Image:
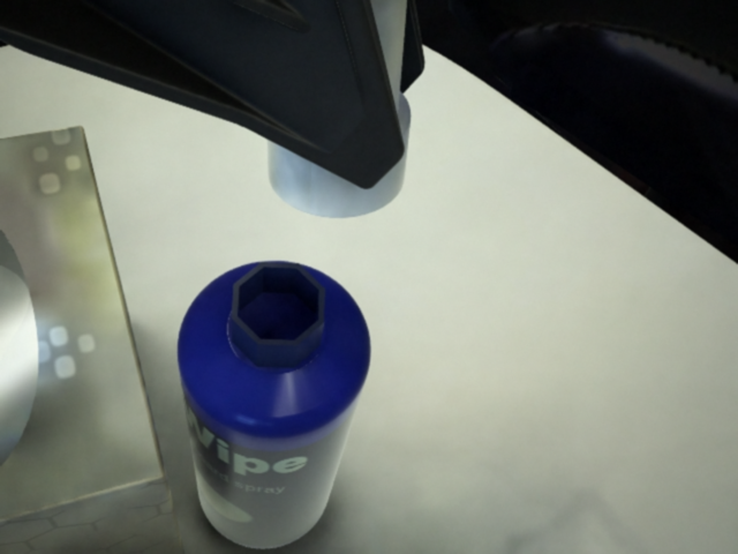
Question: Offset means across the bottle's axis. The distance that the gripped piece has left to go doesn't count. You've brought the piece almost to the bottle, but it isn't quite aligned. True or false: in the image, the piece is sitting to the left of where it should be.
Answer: False
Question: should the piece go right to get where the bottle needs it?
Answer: no
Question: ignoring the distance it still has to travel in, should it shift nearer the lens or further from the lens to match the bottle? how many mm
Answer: nearer the lens, 13.4 mm
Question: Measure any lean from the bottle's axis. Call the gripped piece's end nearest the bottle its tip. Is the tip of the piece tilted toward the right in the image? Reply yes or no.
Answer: yes
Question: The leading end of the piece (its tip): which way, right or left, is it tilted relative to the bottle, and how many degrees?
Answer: Right, 4.5°
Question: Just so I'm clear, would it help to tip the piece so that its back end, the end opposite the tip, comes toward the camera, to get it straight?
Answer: Yes
